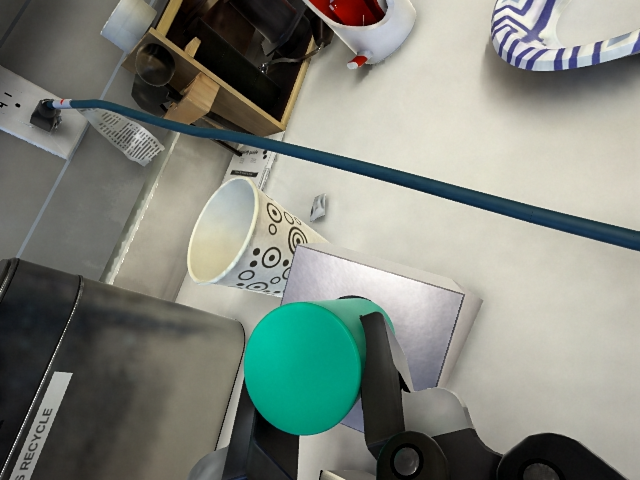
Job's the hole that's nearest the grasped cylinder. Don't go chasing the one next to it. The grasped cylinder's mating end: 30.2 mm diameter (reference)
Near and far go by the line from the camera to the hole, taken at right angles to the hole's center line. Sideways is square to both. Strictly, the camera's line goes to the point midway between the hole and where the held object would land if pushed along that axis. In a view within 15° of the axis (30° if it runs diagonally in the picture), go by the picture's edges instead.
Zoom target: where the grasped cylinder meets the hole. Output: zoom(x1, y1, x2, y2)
zoom(240, 190, 530, 480)
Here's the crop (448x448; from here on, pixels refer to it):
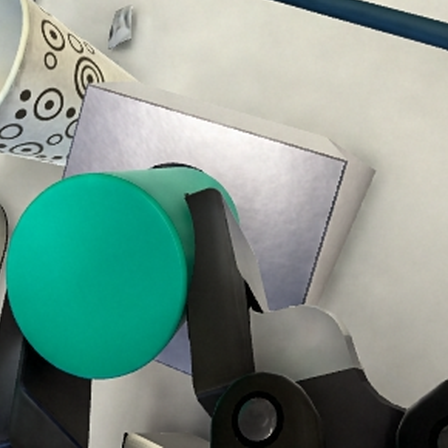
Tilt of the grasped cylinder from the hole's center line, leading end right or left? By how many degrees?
right, 9°
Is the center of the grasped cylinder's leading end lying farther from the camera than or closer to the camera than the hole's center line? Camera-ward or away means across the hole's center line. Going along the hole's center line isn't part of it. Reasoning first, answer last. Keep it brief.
Leading end at (181, 227), hole at (174, 219)
Gap along the axis ≈ 18.9 mm
Pushed straight in, it lands at (191, 209)
Its miss has a component of 17.0 px closer to the camera
Scale that way ≈ 3.39 px/mm
Offset = 17.0 / 3.39 = 5.0 mm
So: closer
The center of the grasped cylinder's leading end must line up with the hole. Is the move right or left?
left
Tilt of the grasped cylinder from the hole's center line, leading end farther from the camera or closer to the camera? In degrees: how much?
farther, 4°
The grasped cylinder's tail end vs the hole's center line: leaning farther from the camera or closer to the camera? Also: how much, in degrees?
closer, 4°
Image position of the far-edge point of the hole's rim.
(146, 265)
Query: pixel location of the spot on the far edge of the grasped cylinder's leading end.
(149, 276)
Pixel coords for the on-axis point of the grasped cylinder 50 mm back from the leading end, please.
(111, 259)
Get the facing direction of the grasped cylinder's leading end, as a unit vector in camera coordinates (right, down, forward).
[0.33, 0.14, 0.93]
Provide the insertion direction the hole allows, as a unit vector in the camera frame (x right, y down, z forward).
[0.25, -0.01, 0.97]
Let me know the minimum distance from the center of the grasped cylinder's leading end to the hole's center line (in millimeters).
5.6 mm
